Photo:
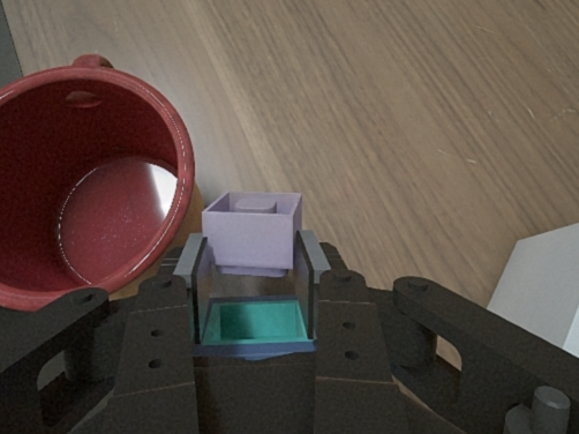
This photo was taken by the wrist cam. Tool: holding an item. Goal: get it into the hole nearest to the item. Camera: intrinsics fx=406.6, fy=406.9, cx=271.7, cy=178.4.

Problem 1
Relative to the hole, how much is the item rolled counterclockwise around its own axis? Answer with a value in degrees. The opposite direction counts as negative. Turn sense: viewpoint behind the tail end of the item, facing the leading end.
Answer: -12
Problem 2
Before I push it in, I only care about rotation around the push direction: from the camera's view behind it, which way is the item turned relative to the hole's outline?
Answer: Clockwise
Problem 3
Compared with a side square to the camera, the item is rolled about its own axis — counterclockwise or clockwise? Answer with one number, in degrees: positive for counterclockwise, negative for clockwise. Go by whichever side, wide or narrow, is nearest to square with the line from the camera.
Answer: -12
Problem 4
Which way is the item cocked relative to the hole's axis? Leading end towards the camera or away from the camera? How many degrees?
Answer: away, 8°
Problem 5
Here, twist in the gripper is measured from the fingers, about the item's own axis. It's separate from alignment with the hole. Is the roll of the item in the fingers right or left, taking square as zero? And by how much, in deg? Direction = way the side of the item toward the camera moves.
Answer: left, 13°
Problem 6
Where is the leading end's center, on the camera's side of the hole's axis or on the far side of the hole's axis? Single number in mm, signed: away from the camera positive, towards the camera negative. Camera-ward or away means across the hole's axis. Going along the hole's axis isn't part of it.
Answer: 0.1
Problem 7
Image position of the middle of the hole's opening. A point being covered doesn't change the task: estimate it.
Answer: (257, 319)
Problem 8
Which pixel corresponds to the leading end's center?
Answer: (257, 261)
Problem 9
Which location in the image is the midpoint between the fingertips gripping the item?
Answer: (252, 263)
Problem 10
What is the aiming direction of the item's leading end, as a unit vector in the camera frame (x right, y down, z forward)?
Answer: [0.01, 0.98, 0.20]
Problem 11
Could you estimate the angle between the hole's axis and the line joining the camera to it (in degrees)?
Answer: 67°
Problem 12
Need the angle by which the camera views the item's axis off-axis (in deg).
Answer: 67°
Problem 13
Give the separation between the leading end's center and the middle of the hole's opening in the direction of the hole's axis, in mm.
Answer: 23.3 mm
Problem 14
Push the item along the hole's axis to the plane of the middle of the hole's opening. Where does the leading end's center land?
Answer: (258, 319)
